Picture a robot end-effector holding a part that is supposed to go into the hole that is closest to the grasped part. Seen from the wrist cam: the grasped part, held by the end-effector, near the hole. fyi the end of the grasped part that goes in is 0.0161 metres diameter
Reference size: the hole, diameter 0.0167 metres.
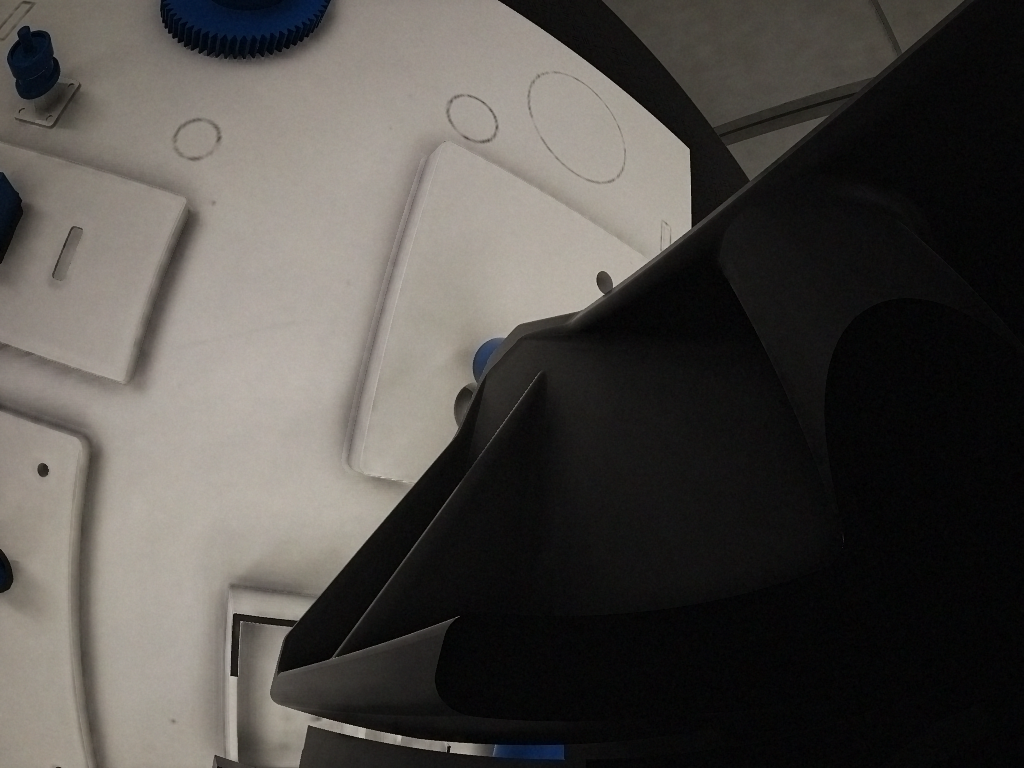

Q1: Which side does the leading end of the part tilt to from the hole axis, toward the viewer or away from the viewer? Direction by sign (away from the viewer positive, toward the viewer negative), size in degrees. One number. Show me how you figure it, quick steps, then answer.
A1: Leading end at (500, 366)
10 mm back along its center line: (512, 369)
If it were straight, that would be at (522, 362)
The difference has a component of 8.7 px toward the viewer
At about 3.15 px/mm, that's 8.7 / 3.15 = 2.8 mm
Its back end leans asin(2.8 / 10) = 16° that way, so its leading end points away from the viewer
Answer: 16
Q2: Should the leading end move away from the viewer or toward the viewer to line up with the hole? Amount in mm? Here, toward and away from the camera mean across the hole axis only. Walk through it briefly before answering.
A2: Leading end at (500, 366), hole at (479, 410)
Gap along the axis ≈ 10.6 mm
Pushed straight in, it lands at (480, 370)
Its miss has a component of 4.8 px away from the viewer
Scale that way ≈ 2.92 px/mm
Offset = 4.8 / 2.92 = 1.6 mm
Answer: toward, 1.6 mm
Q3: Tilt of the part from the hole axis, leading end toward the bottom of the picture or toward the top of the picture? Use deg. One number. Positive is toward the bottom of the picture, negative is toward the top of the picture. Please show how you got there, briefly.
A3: Leading end at (500, 366)
10 mm back along its center line: (512, 369)
If it were straight, that would be at (522, 362)
The difference has a component of 6.0 px toward the bottom of the picture
At about 3.92 px/mm, that's 6.0 / 3.92 = 1.5 mm
Its back end leans asin(1.5 / 10) = 9° that way, so its leading end points toward the top of the picture
Answer: -9
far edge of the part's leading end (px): (527, 365)
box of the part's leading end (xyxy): [472, 337, 527, 395]
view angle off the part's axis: 19 deg
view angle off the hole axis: 31 deg
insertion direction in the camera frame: [-0.58, 0.07, 0.81]
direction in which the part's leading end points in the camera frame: [-0.34, -0.11, 0.93]
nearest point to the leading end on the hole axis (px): (500, 409)
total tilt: 18 deg
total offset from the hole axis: 11.7 mm
